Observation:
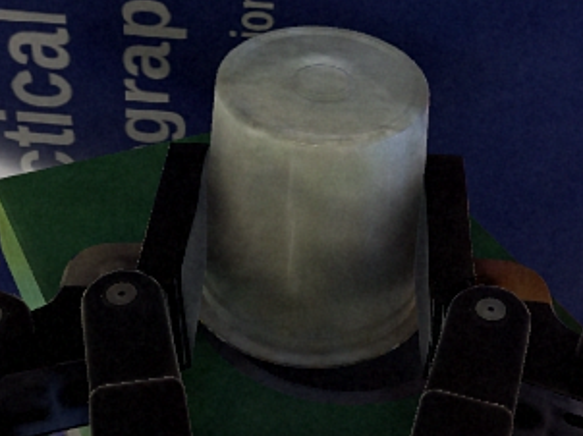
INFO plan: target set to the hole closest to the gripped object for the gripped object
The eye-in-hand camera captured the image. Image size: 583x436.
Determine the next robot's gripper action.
Swing the gripped object's back end 3° to the far side, pivoting on its leading end. Shift the gripped object 6 mm right and 4 mm to the near side. Then guide it straight in.
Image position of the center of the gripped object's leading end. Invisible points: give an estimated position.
(309, 271)
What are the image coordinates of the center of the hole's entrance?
(340, 293)
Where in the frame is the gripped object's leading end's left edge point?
(182, 260)
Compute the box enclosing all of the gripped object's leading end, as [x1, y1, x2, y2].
[182, 190, 435, 368]
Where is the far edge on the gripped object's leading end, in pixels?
(317, 190)
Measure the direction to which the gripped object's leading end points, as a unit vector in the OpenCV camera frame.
[-0.07, 0.76, 0.64]
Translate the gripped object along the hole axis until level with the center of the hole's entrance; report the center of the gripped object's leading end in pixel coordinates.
(309, 277)
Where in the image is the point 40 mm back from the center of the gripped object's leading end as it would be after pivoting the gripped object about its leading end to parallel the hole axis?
(321, 97)
